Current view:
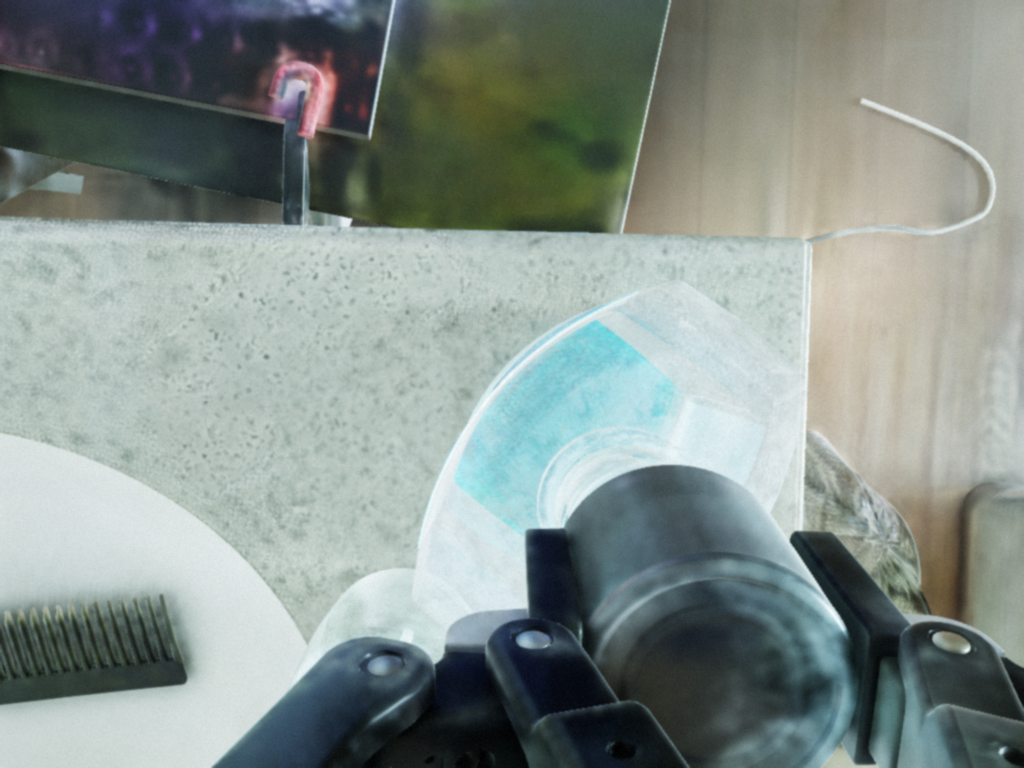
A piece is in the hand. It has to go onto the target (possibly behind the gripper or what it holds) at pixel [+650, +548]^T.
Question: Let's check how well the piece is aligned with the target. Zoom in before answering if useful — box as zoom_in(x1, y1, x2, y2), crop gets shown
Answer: zoom_in(440, 408, 800, 768)
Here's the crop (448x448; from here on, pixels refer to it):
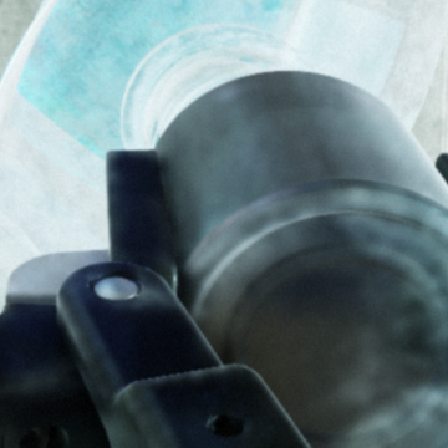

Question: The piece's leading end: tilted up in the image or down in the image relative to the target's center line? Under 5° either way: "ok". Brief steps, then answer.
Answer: Leading end at x=285, y=203
30 mm back along its center line: x=325, y=302
If it were straight, that would be at x=330, y=266
The difference has a component of 37.0 px down in the image
At about 8.04 px/mm, that's 37.0 / 8.04 = 4.6 mm
Its rear end leans asin(4.6 / 30) = 9° that way, so its leading end points up in the image
=> Up

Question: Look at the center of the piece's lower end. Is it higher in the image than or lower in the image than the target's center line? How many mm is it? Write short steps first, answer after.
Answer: Leading end at x=285, y=203, target at x=262, y=174
Gap along the axis ≈ 20.0 mm
Pushed straight on, it lands at x=262, y=172
Its miss has a component of 1.5 px up in the image
Scale that way ≈ 6.01 px/mm
Offset = 1.5 / 6.01 = 0.2 mm
=> Higher, 0.2 mm

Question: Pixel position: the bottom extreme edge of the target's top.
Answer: x=261, y=278

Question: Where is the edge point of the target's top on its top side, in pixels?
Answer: x=263, y=69

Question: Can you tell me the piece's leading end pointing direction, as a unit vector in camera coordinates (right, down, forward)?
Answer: [0.00, -0.21, 0.98]
